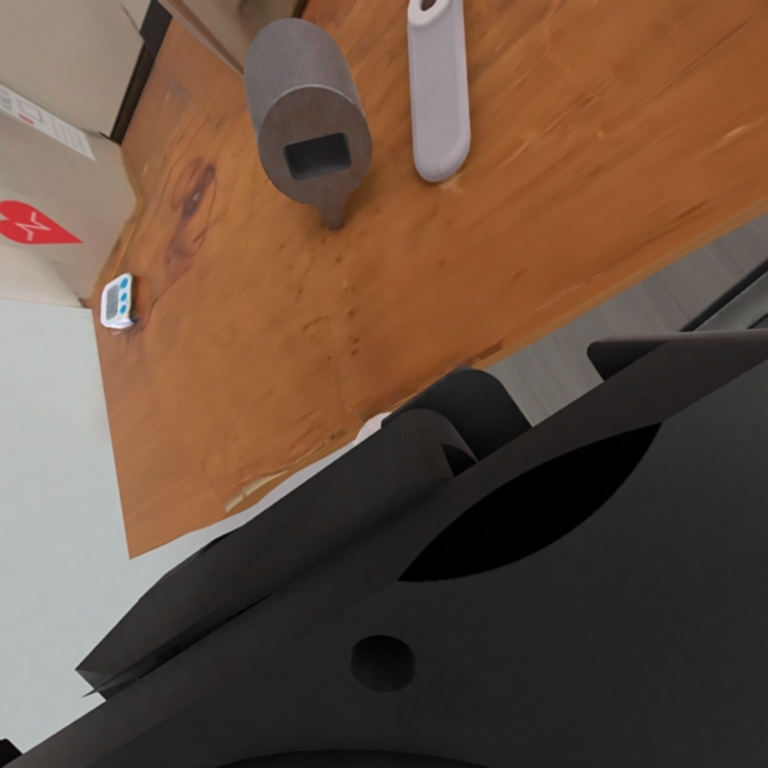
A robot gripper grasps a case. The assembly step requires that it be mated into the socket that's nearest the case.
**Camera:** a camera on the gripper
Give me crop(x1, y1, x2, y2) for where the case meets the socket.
crop(100, 60, 510, 470)
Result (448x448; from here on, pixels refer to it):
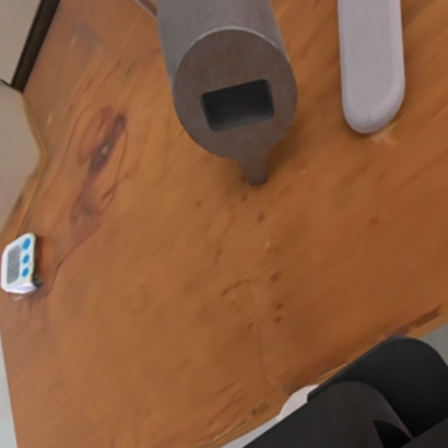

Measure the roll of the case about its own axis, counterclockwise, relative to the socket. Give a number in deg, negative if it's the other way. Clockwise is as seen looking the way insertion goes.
-27

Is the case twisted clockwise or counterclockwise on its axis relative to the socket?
Clockwise

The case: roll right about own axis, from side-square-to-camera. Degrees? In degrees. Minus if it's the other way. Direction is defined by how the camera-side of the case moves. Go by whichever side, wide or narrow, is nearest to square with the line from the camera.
+27

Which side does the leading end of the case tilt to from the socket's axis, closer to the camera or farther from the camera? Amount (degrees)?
Farther, 15°

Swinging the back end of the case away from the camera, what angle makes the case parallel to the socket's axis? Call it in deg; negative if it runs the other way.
+15

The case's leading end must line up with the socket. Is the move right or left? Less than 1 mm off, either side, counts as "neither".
Right
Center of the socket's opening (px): (238, 107)
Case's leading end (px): (299, 393)
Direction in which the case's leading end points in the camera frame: [-0.49, -0.78, 0.38]
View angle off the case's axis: 73°
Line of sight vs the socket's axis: 39°
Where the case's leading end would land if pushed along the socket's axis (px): (224, 110)
